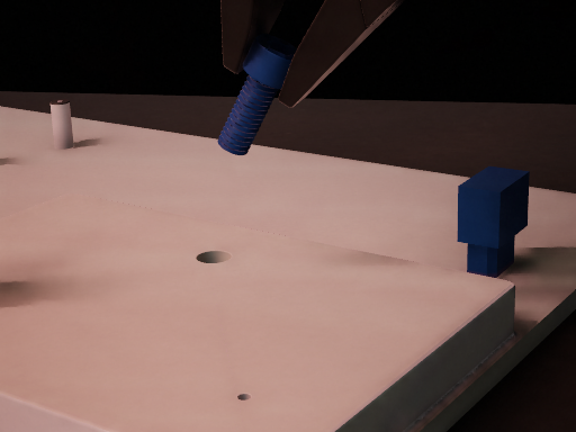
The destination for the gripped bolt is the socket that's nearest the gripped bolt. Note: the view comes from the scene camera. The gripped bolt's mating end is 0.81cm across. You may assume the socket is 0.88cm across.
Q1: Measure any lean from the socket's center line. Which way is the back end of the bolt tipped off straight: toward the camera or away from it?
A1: The back end is tipped toward the camera.
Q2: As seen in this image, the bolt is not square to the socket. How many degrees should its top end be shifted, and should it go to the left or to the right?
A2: 26 degrees, to the left
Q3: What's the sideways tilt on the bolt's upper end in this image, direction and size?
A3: Right, 26°
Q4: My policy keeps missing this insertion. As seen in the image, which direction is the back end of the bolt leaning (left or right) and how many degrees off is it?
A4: Right, 26 degrees
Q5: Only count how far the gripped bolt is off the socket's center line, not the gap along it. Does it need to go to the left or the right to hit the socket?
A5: left
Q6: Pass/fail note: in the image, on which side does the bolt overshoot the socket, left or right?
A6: Right
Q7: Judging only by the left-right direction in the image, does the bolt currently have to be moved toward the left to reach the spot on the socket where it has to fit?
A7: Yes
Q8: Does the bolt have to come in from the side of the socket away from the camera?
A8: No
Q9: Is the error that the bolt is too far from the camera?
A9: No
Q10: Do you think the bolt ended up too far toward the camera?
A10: Yes
